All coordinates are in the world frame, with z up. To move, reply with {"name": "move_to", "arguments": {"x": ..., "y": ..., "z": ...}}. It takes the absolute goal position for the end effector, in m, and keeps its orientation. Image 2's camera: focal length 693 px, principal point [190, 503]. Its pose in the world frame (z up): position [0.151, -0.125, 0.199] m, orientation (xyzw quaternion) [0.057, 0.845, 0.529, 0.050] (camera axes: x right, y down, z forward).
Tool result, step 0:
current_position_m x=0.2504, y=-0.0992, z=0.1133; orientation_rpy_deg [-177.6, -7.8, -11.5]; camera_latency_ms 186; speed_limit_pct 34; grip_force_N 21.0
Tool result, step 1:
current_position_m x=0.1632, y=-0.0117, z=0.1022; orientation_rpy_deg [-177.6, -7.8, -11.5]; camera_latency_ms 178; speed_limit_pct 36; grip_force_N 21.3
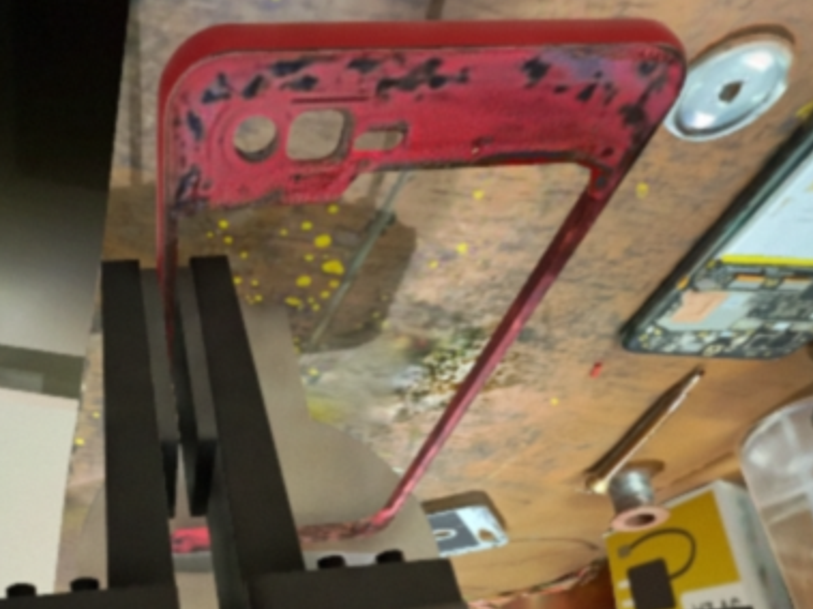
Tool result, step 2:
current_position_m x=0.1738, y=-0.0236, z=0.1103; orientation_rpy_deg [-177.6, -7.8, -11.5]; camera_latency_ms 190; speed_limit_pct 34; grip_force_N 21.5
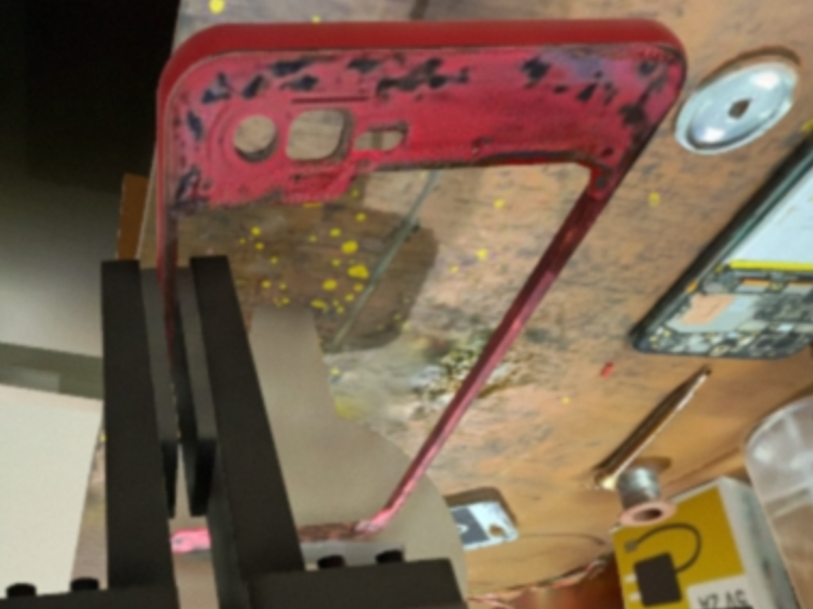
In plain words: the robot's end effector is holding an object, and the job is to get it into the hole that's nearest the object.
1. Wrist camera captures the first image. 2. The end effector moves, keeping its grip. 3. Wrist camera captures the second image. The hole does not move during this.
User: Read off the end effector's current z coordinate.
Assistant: 0.1103 m
